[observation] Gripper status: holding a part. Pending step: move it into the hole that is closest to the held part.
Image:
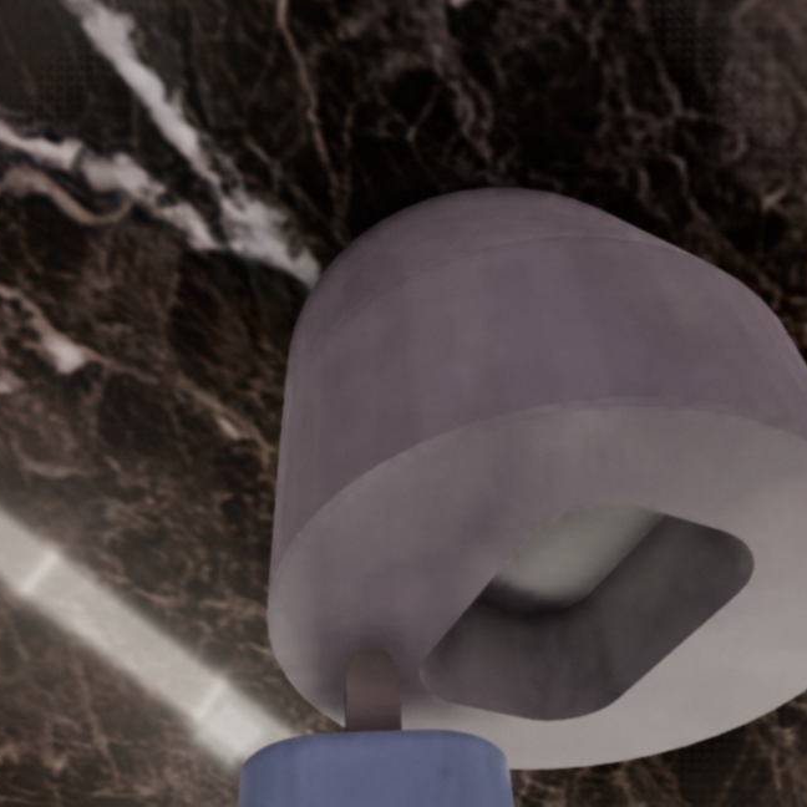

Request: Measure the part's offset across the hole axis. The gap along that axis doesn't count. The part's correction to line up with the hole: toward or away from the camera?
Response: Toward
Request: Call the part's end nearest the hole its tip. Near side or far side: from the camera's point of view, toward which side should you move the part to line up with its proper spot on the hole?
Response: Near side
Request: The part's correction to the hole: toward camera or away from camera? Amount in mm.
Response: Toward camera, 1.7 mm.
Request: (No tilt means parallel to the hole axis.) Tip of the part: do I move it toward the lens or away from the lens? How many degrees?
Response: Away from the lens, 2.6°
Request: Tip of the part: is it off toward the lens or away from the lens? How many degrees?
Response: Toward the lens, 2.6°
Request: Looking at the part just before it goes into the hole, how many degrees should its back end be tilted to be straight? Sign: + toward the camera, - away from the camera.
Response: +2.6°
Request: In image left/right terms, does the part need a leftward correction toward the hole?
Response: No
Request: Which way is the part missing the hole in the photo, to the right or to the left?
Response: It's missing it to the left.
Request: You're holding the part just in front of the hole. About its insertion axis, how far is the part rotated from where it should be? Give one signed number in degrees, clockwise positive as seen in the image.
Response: -24.7°
